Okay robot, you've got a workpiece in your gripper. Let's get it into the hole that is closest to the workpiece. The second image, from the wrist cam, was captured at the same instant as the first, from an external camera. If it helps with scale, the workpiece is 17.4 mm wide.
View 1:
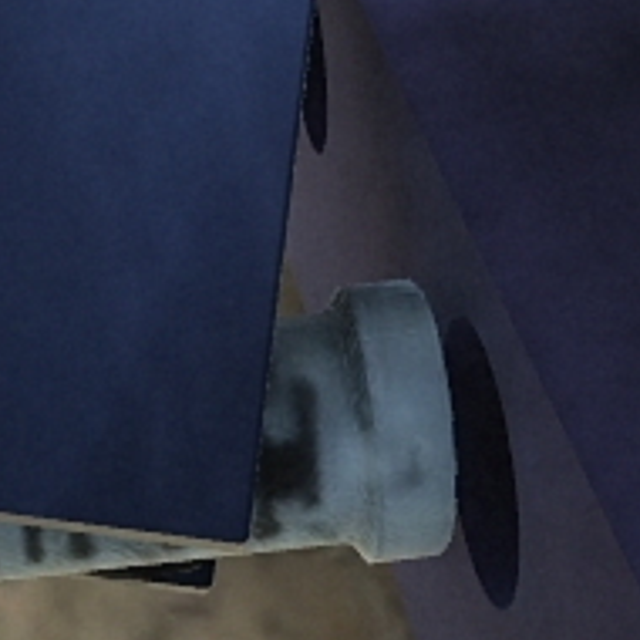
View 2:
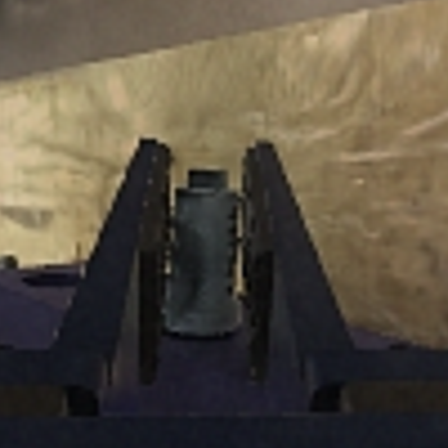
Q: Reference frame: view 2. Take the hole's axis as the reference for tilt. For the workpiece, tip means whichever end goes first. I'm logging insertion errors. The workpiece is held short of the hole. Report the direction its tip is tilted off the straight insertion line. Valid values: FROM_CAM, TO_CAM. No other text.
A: FROM_CAM
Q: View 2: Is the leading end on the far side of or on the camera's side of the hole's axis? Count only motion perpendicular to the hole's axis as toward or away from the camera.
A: camera's side
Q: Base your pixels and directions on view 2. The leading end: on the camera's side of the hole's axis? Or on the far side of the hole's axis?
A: camera's side
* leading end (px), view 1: (426, 416)
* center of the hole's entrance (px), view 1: (478, 462)
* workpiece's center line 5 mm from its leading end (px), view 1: (348, 425)
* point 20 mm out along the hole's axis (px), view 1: (164, 510)
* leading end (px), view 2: (199, 322)
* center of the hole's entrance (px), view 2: (199, 329)
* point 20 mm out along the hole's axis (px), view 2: (204, 241)
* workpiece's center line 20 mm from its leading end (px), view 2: (205, 232)
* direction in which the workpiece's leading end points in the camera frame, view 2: [-0.08, 0.98, 0.18]
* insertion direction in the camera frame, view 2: [-0.07, 0.99, 0.14]
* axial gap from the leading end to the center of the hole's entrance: 2.7 mm
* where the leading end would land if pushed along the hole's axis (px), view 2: (199, 334)
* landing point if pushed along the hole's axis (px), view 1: (468, 410)
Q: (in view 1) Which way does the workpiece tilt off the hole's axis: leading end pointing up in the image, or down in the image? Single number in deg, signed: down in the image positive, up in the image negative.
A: 2
